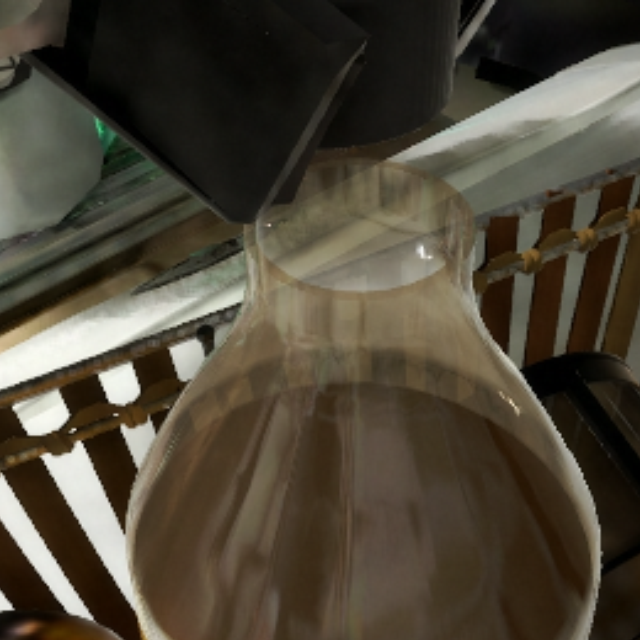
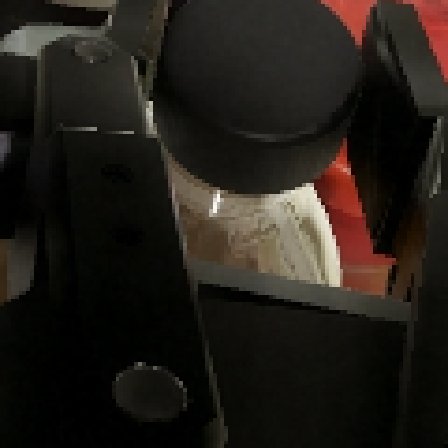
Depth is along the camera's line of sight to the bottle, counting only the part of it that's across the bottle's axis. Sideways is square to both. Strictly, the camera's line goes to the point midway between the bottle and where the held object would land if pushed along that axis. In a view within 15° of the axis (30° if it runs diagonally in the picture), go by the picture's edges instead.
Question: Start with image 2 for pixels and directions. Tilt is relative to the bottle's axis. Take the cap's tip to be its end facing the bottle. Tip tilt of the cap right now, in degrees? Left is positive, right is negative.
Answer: -6°

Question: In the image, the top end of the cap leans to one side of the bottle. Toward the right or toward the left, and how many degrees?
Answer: Toward the left, 6°

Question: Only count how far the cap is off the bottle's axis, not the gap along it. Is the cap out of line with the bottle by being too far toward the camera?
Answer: Yes

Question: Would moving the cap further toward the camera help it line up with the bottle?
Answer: No
